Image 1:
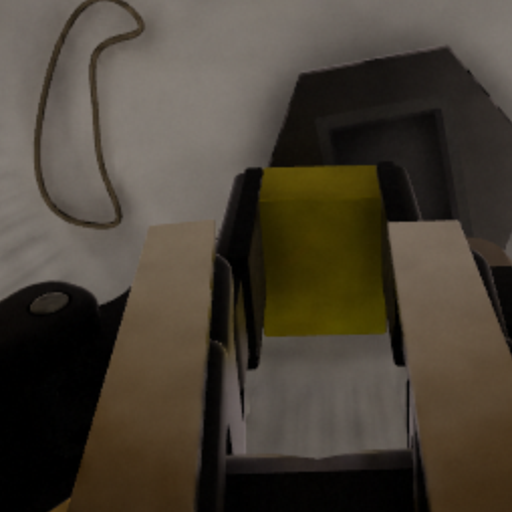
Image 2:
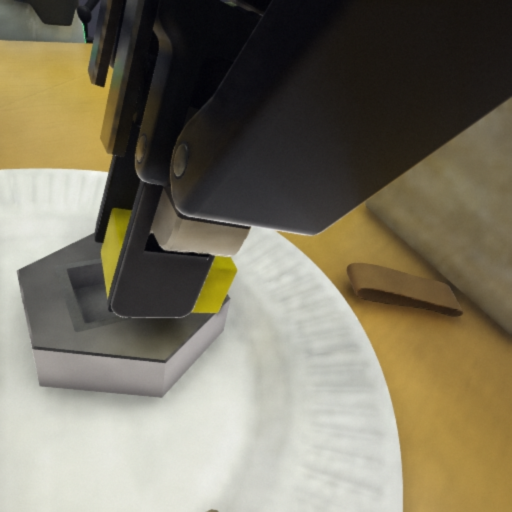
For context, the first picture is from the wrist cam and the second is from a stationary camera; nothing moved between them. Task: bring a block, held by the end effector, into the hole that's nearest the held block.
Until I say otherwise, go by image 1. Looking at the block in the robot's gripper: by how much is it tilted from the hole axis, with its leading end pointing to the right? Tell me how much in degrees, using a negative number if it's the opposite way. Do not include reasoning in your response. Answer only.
0

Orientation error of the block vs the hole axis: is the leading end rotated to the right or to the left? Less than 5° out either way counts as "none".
none

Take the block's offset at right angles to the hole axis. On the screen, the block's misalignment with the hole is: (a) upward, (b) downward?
(b) downward

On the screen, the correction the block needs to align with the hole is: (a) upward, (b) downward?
(a) upward

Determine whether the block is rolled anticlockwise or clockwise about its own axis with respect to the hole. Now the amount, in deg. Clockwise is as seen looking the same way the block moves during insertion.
Clockwise, 9°

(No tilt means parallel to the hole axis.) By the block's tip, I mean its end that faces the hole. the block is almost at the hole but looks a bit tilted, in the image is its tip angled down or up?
its tip is angled up.

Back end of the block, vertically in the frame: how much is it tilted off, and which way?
12°, down

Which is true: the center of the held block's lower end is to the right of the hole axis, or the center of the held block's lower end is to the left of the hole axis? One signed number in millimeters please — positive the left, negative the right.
18.7
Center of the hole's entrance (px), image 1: (396, 185)
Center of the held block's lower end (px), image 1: (322, 230)
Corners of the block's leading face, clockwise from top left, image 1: (262, 166), (380, 163), (379, 289), (269, 291)
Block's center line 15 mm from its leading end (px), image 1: (323, 264)
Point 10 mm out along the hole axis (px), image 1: (401, 194)
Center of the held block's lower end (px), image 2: (158, 283)
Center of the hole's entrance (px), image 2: (127, 283)
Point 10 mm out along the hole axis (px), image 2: (127, 261)
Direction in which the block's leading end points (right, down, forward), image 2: [-0.38, 0.80, 0.47]
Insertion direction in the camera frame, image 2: [-0.19, 0.80, 0.56]
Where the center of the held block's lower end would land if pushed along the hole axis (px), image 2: (156, 318)
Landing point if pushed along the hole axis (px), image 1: (322, 213)

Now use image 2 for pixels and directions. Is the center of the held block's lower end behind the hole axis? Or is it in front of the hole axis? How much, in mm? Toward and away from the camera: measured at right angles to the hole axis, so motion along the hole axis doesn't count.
In front, 17.4 mm

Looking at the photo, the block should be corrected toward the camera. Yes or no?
No

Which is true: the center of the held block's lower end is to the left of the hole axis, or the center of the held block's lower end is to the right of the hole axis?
Right

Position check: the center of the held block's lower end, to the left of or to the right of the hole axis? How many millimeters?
Right, 10.0 mm
